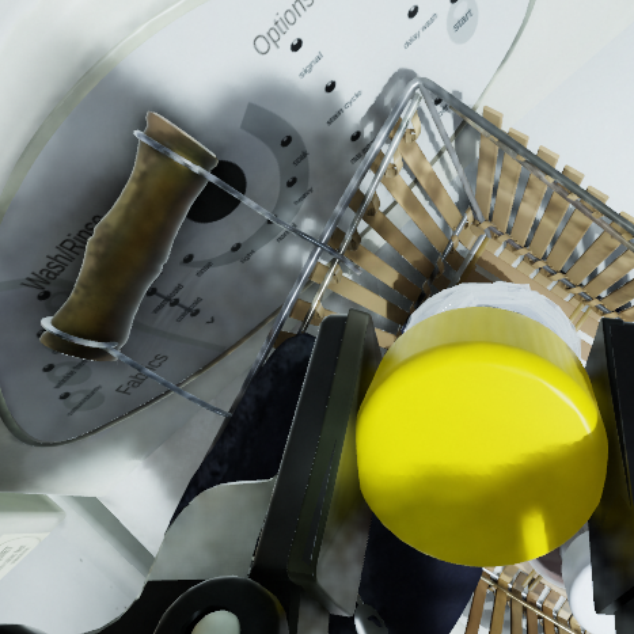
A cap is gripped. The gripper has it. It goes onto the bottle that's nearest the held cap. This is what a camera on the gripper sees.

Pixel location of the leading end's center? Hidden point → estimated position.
[483, 417]
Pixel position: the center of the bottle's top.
[504, 371]
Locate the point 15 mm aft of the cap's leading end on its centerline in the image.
[480, 469]
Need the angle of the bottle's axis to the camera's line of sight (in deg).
4 degrees
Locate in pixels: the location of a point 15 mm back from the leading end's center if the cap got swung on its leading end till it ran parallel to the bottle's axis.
[479, 436]
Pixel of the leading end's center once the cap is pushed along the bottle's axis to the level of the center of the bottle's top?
[485, 404]
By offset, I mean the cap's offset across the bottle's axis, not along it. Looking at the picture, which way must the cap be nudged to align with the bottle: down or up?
Up
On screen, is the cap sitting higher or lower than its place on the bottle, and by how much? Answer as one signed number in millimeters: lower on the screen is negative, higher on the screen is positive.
-6 mm
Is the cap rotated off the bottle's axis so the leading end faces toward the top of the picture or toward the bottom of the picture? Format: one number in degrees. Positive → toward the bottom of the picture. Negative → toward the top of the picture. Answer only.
-18
